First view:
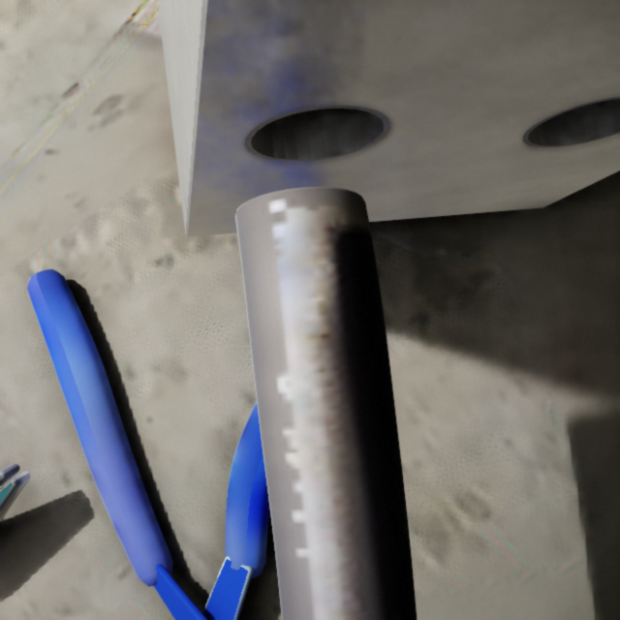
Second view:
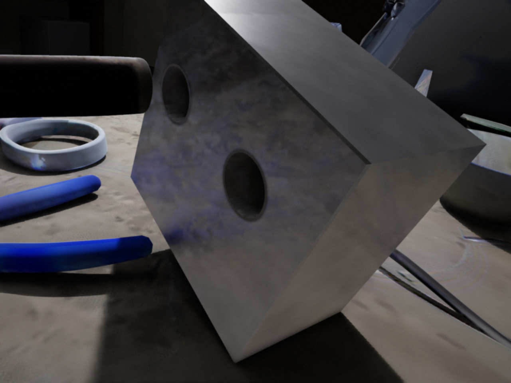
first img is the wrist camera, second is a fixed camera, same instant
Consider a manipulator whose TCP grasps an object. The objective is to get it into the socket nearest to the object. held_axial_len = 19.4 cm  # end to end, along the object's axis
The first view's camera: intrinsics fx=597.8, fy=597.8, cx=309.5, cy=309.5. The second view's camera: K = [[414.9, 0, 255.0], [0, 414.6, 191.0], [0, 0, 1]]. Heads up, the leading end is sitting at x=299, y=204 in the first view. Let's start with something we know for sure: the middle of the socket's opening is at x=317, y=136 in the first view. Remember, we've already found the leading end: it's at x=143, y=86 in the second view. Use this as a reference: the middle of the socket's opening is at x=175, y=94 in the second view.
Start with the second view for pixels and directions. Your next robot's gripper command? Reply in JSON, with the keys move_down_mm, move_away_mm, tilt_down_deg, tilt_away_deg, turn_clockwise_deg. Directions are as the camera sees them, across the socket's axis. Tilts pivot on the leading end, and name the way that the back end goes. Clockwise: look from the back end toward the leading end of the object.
{"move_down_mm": 2.8, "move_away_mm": -3.2, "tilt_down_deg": -1, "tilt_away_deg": -1, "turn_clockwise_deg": 0}
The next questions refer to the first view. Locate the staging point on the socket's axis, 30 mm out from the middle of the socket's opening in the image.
x=347, y=341
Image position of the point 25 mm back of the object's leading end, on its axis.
x=322, y=381
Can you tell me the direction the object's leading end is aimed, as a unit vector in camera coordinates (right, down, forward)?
[-0.13, -0.99, 0.08]
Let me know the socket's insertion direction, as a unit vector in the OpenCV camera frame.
[-0.14, -0.99, 0.10]
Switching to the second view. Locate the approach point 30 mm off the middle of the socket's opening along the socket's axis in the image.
x=84, y=95
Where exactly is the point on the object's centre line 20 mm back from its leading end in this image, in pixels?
x=80, y=86
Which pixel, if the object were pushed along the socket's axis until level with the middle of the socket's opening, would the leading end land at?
x=170, y=86
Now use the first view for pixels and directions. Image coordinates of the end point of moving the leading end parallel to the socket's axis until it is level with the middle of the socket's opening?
x=290, y=136
